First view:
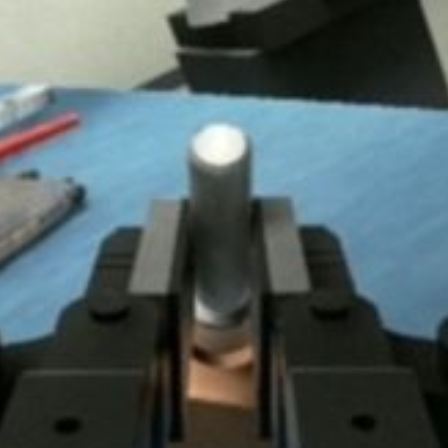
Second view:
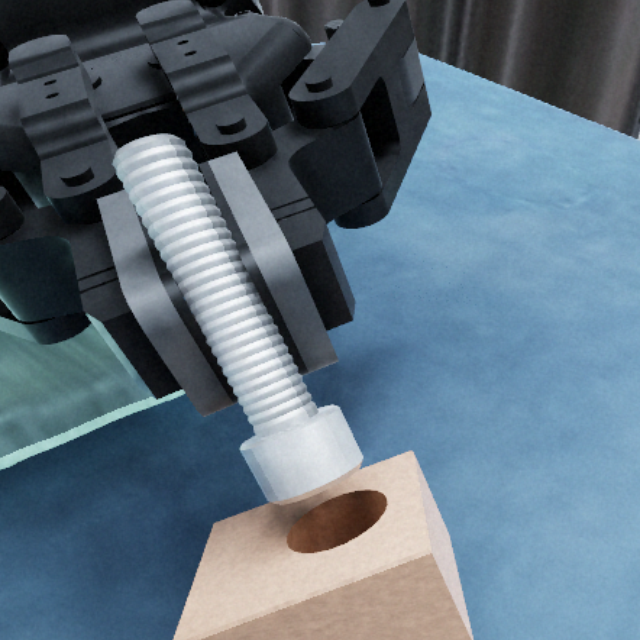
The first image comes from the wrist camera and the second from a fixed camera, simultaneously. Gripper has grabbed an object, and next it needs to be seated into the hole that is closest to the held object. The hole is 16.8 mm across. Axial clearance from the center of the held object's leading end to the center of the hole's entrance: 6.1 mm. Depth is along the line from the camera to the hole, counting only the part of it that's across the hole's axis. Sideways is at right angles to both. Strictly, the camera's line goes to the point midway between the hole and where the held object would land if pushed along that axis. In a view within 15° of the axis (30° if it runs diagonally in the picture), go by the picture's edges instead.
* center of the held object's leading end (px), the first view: x=223, y=318
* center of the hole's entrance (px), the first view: x=223, y=332
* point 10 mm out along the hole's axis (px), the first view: x=223, y=296
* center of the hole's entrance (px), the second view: x=337, y=519
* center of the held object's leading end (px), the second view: x=318, y=483
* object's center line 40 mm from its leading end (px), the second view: x=184, y=220
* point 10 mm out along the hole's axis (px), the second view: x=308, y=466
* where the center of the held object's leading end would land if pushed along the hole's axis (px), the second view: x=335, y=515
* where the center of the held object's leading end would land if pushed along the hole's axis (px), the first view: x=223, y=340

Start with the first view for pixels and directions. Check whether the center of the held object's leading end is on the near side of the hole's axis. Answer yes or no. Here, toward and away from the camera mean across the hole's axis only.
yes

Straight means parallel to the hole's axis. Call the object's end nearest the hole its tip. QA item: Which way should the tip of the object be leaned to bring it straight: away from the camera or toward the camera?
The tip should be leaned 12° toward the camera.

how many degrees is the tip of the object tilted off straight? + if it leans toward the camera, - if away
-12°

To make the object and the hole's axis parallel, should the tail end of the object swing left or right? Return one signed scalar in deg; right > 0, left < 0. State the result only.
0

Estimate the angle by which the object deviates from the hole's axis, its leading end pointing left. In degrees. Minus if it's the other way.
0
